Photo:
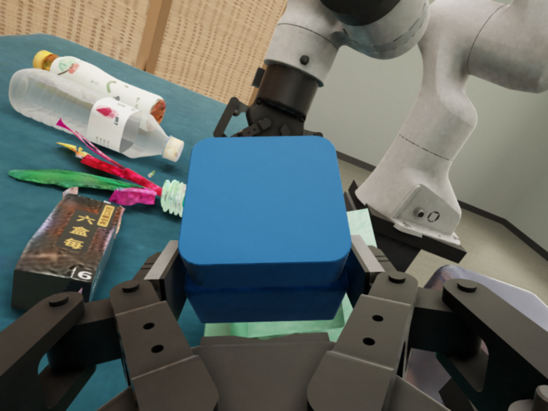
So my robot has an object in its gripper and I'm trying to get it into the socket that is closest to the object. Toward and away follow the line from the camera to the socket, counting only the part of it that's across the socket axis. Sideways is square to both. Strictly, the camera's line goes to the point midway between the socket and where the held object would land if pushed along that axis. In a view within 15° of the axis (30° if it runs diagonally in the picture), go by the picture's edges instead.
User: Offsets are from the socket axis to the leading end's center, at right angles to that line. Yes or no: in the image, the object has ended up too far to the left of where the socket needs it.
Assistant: Yes
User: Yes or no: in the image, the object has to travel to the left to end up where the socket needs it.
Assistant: No
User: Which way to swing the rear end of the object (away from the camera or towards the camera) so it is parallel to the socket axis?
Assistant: Away
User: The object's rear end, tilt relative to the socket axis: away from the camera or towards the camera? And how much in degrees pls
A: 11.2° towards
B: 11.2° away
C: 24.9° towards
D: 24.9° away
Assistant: A
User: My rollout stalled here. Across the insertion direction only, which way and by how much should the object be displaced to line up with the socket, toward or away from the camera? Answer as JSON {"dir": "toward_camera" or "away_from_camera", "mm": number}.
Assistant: {"dir": "away_from_camera", "mm": 7.7}
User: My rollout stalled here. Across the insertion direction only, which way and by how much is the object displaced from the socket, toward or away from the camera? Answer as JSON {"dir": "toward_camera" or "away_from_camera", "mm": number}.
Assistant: {"dir": "toward_camera", "mm": 7.7}
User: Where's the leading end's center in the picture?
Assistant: (266, 260)
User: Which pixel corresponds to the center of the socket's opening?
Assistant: (284, 280)
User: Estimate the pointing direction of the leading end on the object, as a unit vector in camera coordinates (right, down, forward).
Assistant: [0.00, 0.57, 0.82]
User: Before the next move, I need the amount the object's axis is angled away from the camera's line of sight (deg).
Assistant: 26.3°
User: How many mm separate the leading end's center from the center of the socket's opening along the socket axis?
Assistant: 39.3 mm
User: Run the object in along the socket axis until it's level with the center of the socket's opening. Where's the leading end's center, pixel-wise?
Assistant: (283, 293)
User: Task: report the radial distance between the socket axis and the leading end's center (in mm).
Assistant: 8.5 mm
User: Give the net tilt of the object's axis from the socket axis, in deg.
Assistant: 15.9°
